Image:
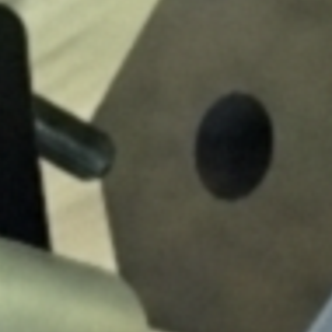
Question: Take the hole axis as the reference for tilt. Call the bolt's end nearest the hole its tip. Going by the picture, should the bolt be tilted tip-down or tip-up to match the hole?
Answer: tip-up
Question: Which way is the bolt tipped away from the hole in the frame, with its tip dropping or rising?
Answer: dropping
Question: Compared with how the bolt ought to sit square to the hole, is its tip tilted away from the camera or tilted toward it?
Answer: Toward it
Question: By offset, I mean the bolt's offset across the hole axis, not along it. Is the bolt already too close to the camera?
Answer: Yes
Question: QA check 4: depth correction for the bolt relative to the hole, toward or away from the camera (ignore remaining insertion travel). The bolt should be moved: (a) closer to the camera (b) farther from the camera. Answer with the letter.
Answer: b
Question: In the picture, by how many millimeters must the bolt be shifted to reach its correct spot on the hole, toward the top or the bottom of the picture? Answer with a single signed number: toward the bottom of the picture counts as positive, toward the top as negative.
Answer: -3 mm
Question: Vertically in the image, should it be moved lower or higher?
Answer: Higher
